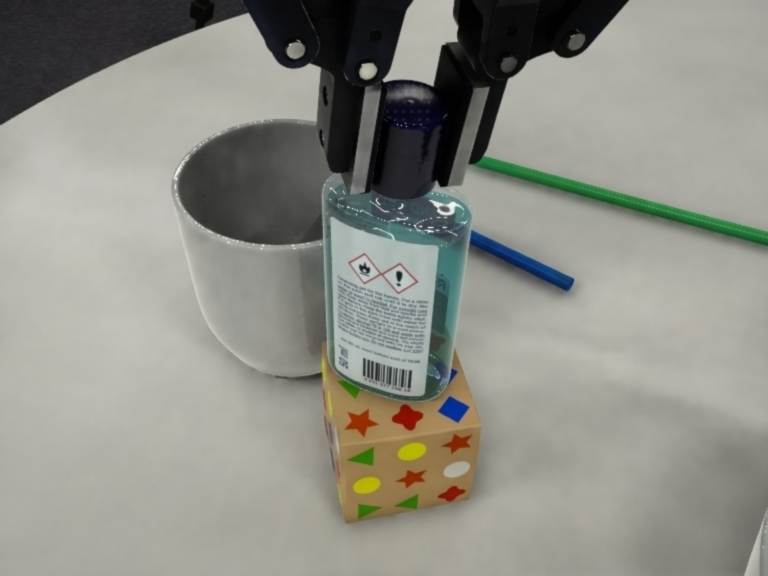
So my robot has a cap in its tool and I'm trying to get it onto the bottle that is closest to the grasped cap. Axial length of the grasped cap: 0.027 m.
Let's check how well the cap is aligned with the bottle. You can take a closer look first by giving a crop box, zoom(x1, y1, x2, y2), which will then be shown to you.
zoom(290, 60, 460, 230)
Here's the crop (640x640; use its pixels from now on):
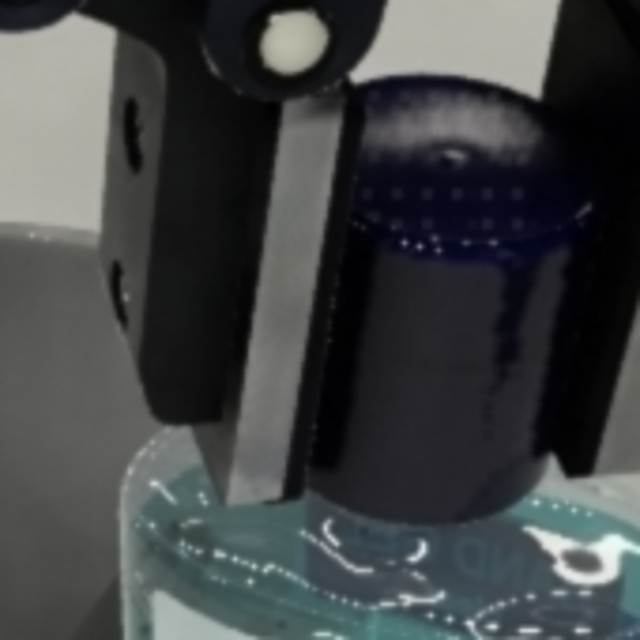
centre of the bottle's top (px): (403, 477)
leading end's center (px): (408, 433)
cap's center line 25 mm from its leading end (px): (450, 174)
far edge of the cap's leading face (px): (413, 345)
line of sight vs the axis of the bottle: 54.0°
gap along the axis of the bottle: 4.6 mm
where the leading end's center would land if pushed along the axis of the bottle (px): (405, 478)
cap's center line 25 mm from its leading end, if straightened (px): (421, 161)
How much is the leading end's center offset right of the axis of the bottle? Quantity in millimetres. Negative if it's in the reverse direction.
0.2
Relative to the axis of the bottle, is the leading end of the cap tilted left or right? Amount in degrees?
left, 5.1°
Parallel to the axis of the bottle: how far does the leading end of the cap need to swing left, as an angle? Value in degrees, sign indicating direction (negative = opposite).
-5.1
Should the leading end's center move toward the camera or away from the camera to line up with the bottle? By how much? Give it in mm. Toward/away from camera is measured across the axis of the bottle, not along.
away, 0.2 mm
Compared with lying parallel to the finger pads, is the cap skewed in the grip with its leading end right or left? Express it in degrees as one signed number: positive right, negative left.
0.4
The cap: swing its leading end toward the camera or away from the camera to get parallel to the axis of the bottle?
toward
